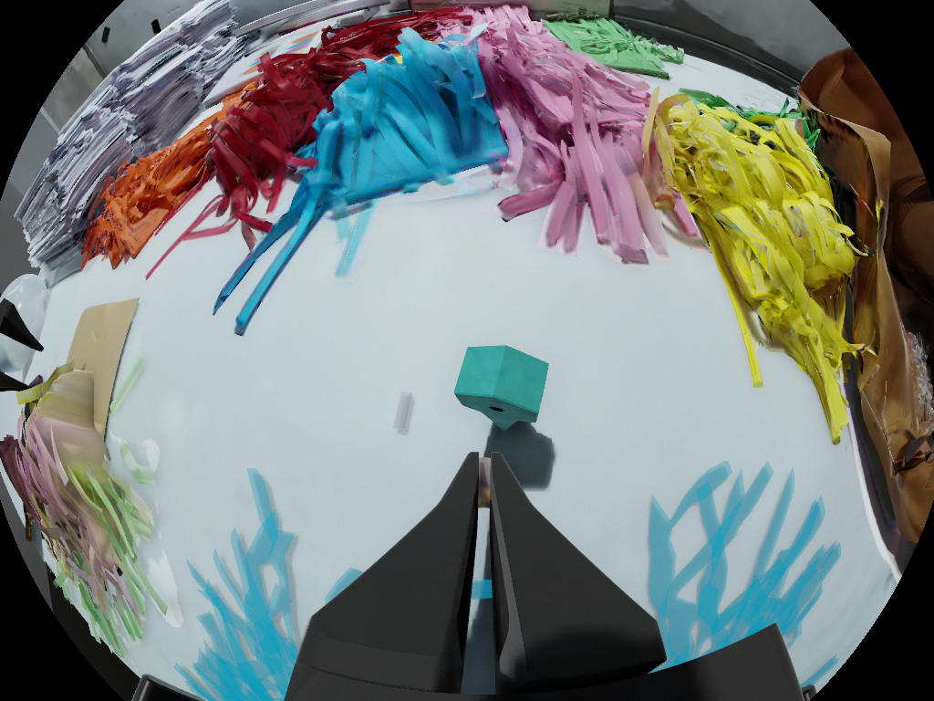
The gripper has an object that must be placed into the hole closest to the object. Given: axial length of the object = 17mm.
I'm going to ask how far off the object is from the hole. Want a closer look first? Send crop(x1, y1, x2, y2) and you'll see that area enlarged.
crop(410, 360, 580, 530)
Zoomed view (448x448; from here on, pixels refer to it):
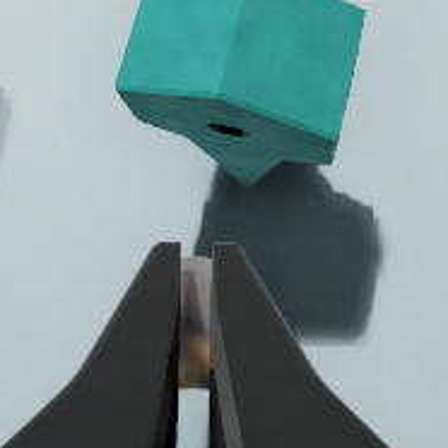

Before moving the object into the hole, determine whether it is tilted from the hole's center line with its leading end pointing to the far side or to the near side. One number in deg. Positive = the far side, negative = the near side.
+9

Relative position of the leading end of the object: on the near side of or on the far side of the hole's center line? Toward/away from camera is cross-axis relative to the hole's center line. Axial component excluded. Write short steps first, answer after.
Leading end at (196, 260), hole at (228, 130)
Gap along the axis ≈ 16.3 mm
Pushed straight in, it lands at (229, 141)
Its miss has a component of 10.3 px to the far side
Scale that way ≈ 1.52 px/mm
Offset = 10.3 / 1.52 = 6.8 mm
Answer: Far side
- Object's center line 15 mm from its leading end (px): (193, 375)
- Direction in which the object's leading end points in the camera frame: [0.04, -0.87, 0.50]
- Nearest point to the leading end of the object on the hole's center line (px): (193, 256)
